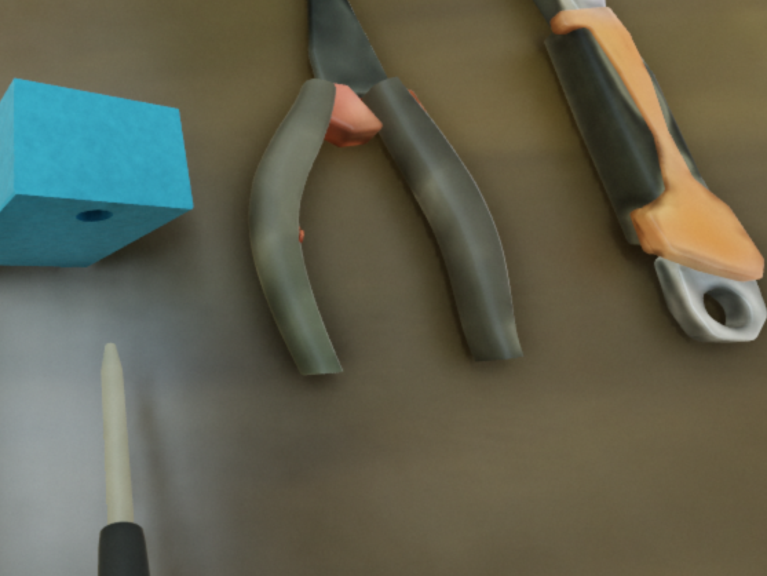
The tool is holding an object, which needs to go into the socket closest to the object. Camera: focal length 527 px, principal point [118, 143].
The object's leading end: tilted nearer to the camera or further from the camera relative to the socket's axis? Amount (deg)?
26 degrees further
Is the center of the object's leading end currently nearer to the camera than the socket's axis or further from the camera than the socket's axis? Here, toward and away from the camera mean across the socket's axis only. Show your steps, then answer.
Leading end at [110, 345], socket at [94, 215]
Gap along the axis ≈ 29.4 mm
Pushed straight in, it lands at [101, 220]
Its miss has a component of 4.7 px further from the camera
Scale that way ≈ 1.21 px/mm
Offset = 4.7 / 1.21 = 3.9 mm
Final answer: further
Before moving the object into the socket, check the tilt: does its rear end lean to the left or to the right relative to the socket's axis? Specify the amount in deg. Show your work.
Leading end at [110, 345]
30 mm back along its center line: [119, 498]
If it were straight, that would be at [121, 504]
The difference has a component of 2.4 px to the left
At about 5.22 px/mm, that's 2.4 / 5.22 = 0.5 mm
Its rear end leans asin(0.5 / 30) = 1° that way, so its leading end points to the right
Final answer: 1 degree left
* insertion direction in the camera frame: [-0.08, -0.90, 0.42]
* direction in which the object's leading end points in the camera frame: [-0.07, -0.63, 0.77]
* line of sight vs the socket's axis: 73 degrees
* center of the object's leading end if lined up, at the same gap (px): [102, 344]
